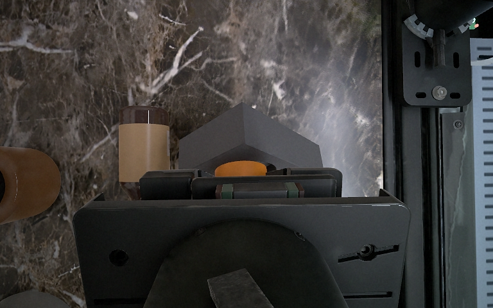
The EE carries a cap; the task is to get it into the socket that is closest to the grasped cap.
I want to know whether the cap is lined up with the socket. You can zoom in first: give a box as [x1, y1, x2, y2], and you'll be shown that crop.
[150, 60, 300, 210]
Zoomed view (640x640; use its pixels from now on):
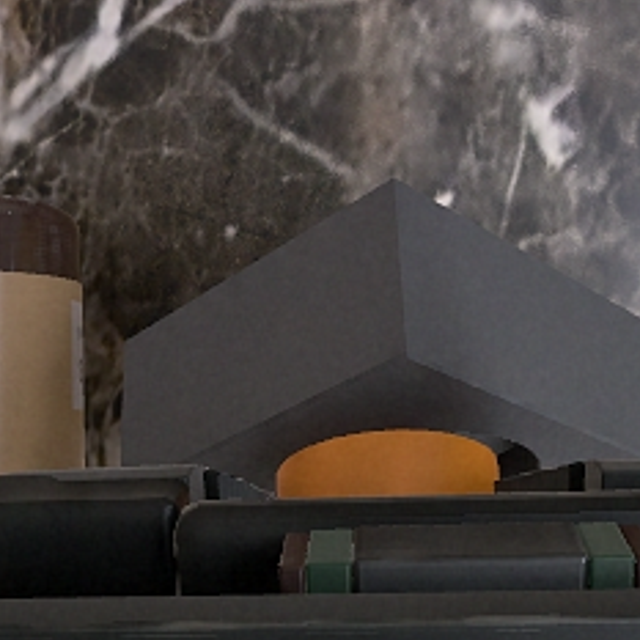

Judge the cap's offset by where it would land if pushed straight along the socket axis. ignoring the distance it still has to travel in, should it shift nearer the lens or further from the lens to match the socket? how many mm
further from the lens, 16.0 mm

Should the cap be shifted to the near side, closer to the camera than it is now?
No

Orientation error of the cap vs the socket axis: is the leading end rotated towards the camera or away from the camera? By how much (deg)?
towards, 1°

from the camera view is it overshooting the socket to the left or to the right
to the left

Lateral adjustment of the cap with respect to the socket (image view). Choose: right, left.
Right

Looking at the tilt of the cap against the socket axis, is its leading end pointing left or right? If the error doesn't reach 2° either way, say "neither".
neither

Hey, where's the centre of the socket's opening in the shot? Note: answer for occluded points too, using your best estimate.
(427, 477)

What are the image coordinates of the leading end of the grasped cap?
(387, 472)

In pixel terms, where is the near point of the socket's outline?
(425, 432)

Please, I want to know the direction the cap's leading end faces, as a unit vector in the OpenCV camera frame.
[-0.07, -0.91, 0.40]

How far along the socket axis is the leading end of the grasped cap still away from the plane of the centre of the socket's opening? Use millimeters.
5.0 mm

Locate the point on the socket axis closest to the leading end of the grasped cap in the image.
(429, 506)

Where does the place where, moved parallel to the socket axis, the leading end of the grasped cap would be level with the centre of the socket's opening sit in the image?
(385, 441)
